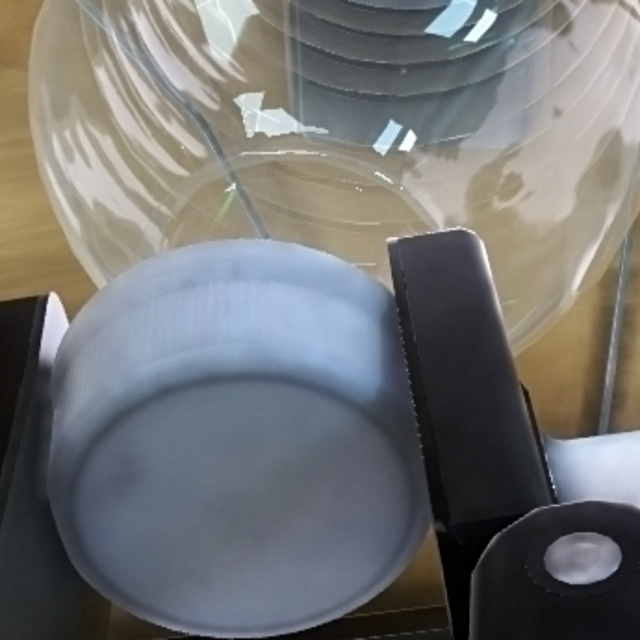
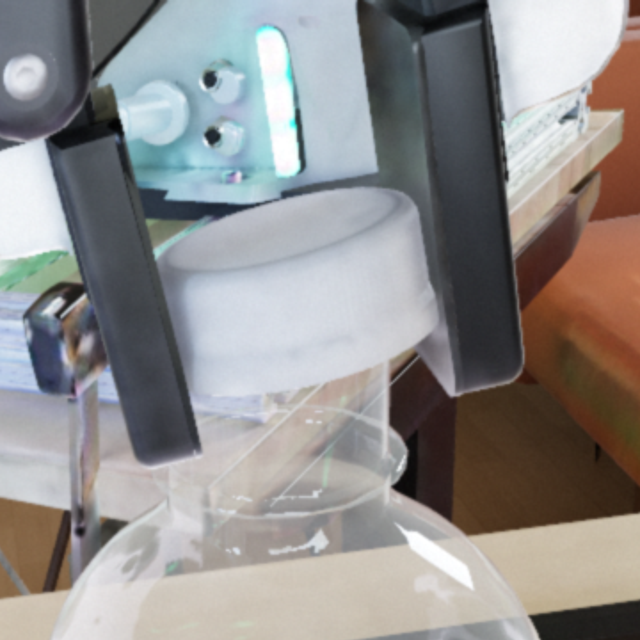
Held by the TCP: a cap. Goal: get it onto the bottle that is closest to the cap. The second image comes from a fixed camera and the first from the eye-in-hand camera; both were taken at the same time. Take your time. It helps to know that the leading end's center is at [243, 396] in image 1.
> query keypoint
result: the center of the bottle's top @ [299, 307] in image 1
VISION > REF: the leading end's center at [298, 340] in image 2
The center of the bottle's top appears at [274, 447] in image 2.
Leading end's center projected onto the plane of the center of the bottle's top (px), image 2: [300, 447]
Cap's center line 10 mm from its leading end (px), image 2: [280, 250]
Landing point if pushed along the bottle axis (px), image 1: [266, 301]
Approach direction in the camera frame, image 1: [0.10, -0.54, 0.83]
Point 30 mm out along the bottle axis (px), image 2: [266, 175]
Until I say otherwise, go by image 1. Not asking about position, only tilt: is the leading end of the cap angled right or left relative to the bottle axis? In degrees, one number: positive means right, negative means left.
-9
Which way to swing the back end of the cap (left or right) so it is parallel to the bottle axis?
Left
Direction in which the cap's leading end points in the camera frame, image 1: [-0.06, -0.57, 0.82]
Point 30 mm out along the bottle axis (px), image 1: [245, 567]
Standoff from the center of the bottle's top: 12 mm
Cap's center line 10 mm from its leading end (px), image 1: [245, 487]
